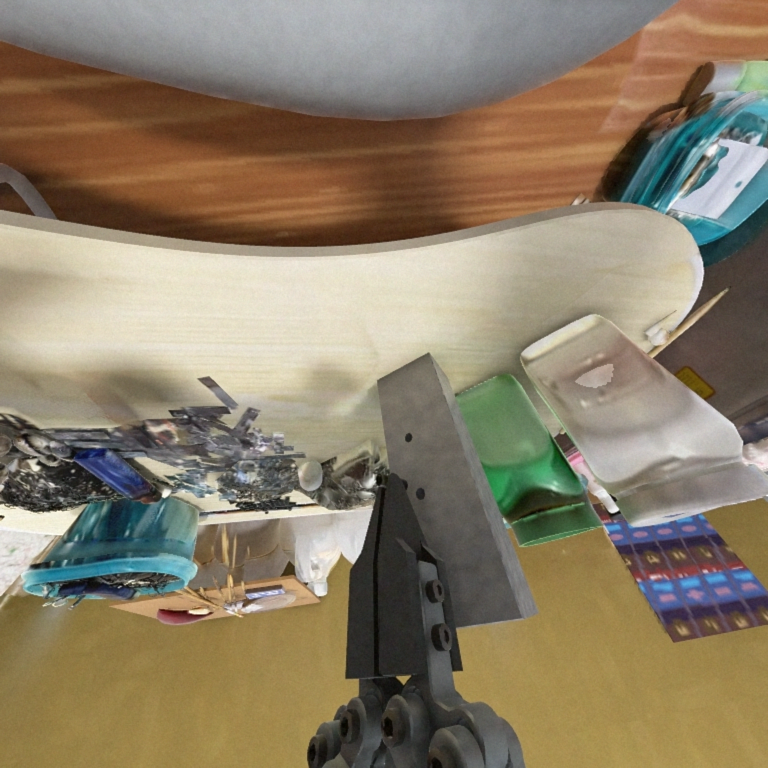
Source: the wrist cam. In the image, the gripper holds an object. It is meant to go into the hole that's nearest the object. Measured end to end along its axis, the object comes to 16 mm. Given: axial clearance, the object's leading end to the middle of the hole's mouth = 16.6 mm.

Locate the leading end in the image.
(404, 485)
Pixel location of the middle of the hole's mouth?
(420, 493)
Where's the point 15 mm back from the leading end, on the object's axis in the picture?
(381, 480)
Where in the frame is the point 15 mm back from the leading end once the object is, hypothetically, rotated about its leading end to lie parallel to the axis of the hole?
(386, 476)
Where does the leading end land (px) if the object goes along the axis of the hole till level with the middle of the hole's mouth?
(420, 493)
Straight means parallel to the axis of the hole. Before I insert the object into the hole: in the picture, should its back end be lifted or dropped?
Lifted
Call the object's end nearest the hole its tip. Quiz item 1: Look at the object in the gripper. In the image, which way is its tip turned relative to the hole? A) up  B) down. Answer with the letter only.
A
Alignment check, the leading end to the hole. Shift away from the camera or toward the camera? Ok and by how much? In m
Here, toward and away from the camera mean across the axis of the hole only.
away, 0.0001 m
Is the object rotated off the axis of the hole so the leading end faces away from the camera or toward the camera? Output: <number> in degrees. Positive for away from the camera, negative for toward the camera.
-7
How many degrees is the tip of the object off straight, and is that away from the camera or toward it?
7°, toward the camera
